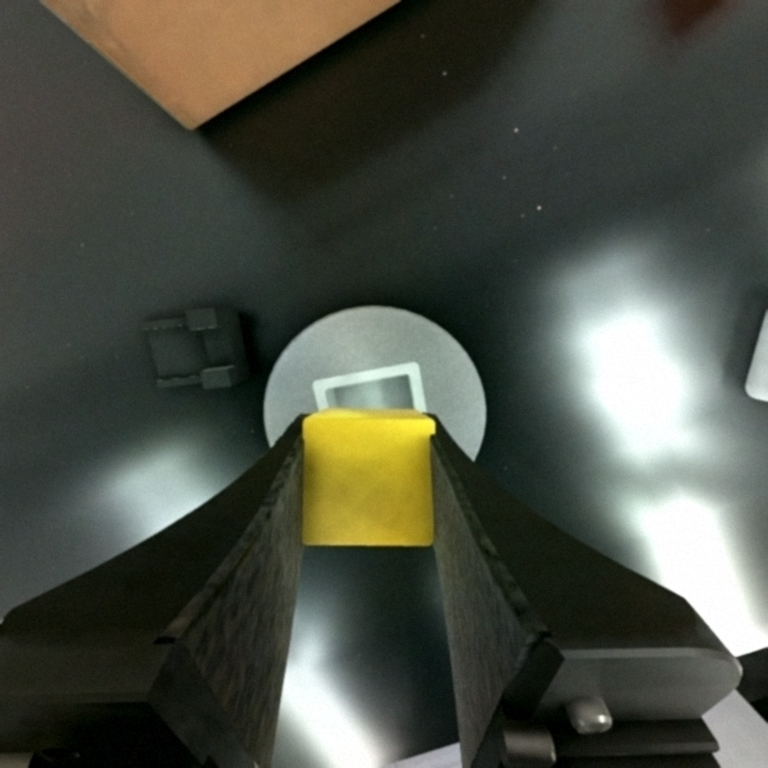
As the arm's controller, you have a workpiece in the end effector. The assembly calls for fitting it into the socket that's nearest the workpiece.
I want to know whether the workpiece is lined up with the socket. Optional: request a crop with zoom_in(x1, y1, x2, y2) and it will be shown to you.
zoom_in(270, 290, 540, 560)
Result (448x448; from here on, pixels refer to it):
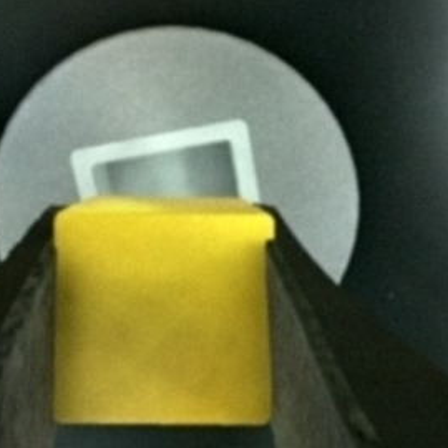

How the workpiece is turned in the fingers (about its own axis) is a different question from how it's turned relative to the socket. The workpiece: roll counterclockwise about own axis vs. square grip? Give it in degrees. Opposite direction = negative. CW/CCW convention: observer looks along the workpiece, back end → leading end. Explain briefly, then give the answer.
Across its leading end, its midline runs from (86, 273) to (247, 275)
Square in the fingers, that would run from (86, 275) to (247, 273)
So it's rolled about 1° clockwise
Answer: -1

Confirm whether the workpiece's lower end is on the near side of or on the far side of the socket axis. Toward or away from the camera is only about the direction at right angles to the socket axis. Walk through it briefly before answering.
Leading end at (167, 274), socket at (173, 216)
Gap along the axis ≈ 25.9 mm
Pushed straight in, it lands at (171, 232)
Its miss has a component of 16.3 px to the far side
Scale that way ≈ 3.54 px/mm
Offset = 16.3 / 3.54 = 4.6 mm
Answer: far side

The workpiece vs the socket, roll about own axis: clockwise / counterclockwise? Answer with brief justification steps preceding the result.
Across its leading end, its midline runs from (86, 273) to (247, 275)
Matched to the socket, that would run from (88, 290) to (246, 259)
So it's rolled about 12° clockwise
Answer: clockwise

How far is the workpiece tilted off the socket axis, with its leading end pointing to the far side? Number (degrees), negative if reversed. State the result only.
12

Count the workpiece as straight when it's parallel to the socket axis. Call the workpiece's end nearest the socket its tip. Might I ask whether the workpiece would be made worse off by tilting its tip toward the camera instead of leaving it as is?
No

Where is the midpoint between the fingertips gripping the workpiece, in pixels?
(166, 244)

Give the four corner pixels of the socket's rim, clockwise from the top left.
(89, 164), (231, 138), (253, 266), (119, 290)

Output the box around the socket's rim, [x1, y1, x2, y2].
[89, 138, 253, 290]

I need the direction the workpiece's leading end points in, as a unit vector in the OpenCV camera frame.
[-0.02, 0.00, 1.00]

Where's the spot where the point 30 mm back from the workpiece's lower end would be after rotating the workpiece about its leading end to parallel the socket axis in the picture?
(159, 354)

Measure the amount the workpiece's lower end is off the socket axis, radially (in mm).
4.6 mm
